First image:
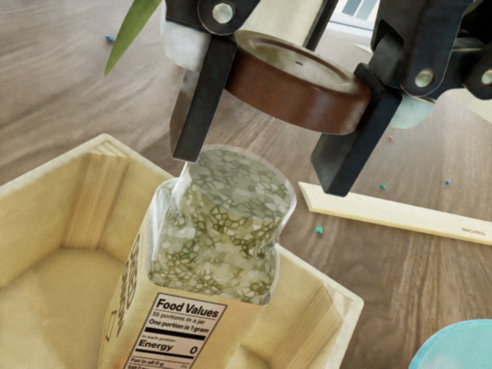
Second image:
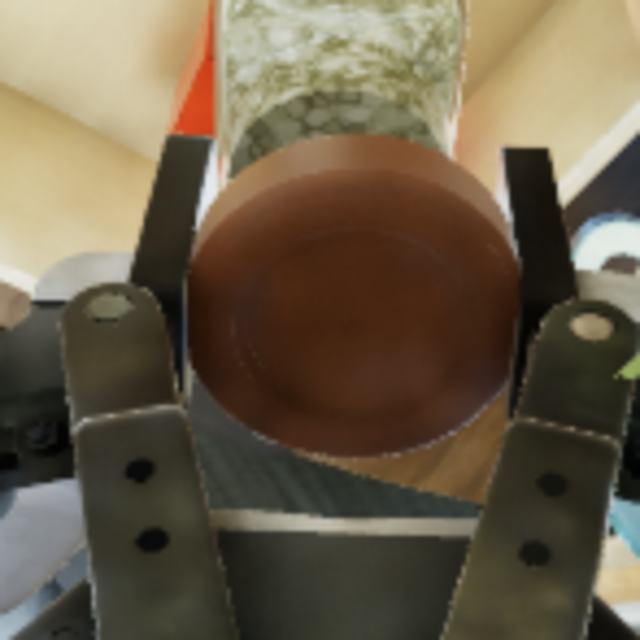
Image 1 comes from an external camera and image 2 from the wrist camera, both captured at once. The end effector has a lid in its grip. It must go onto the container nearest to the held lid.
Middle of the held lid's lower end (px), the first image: [284, 97]
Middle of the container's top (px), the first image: [243, 179]
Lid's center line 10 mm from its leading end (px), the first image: [297, 65]
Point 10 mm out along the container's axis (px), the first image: [256, 154]
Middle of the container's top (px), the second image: [338, 186]
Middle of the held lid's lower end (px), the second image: [353, 278]
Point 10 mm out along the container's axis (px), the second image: [337, 227]
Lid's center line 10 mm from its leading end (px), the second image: [354, 321]
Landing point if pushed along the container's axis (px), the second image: [352, 157]
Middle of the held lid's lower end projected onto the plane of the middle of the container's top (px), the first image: [247, 170]
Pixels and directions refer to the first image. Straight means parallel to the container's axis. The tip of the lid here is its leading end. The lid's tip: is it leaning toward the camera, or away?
toward
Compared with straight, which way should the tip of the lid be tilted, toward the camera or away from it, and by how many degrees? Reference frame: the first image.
Away from the camera, 7°
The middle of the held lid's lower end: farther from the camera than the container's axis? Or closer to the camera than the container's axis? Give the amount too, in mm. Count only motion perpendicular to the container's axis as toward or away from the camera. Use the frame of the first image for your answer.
6.1 mm farther
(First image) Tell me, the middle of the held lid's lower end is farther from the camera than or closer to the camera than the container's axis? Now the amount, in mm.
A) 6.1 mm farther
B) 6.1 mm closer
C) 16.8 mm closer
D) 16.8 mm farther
A
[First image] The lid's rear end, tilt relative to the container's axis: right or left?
Left
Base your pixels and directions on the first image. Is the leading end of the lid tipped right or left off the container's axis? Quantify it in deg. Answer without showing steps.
3° right
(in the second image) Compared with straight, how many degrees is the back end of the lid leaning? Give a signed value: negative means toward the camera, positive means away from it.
-8°
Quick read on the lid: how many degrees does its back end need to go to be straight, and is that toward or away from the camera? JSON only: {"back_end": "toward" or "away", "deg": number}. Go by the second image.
{"back_end": "away", "deg": 8}
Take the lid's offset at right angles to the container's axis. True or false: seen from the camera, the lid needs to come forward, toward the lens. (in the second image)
False
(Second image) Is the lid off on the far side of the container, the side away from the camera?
No
